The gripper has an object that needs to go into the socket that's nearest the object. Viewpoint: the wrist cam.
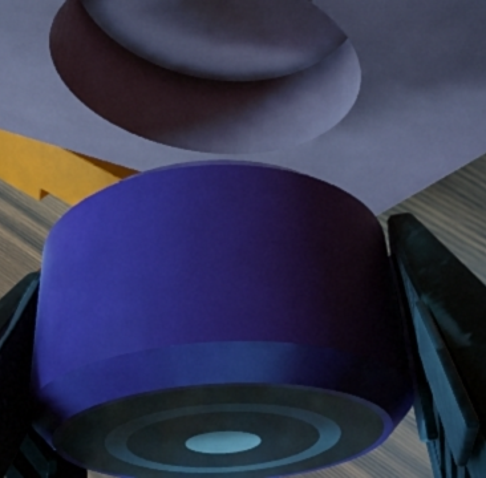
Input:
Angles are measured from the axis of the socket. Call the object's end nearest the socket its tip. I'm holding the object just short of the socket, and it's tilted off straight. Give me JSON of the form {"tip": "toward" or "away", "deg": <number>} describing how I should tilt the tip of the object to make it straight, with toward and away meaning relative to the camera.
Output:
{"tip": "toward", "deg": 10}

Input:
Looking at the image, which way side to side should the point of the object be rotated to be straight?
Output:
Right

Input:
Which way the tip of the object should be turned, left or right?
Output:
It should be turned to the right.

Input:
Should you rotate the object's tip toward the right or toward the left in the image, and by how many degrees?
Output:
Toward the right, 8°

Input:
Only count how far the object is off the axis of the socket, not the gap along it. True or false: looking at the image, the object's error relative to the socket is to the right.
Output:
True

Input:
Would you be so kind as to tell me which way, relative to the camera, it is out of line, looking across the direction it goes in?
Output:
Toward the camera

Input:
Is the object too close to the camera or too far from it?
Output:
Too close

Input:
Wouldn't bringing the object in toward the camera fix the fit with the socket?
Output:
No
